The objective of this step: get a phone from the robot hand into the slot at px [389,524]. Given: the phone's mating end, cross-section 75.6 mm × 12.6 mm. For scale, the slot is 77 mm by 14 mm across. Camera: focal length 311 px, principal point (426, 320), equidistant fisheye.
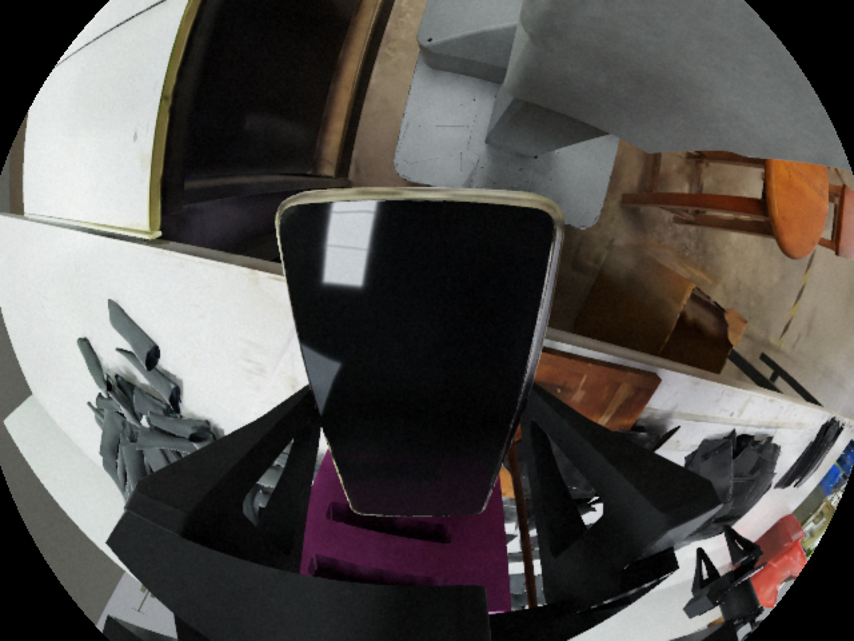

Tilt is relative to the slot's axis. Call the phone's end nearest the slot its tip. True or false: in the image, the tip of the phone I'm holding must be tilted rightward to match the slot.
False
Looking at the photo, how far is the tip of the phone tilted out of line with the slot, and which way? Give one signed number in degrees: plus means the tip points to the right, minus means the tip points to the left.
9.5°
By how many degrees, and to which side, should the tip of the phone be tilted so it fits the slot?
9.5° to the left
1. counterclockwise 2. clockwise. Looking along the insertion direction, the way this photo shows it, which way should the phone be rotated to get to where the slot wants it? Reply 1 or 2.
2
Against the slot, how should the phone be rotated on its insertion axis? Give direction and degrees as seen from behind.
Clockwise 6.2°
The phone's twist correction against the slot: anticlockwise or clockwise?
The twist correction is clockwise.
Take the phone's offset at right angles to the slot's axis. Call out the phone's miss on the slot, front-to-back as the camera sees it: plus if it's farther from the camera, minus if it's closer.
+8.1 mm
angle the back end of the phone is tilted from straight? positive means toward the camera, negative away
+7.8°
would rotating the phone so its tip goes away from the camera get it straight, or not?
no
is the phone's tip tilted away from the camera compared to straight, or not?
yes
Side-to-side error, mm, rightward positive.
12.6 mm
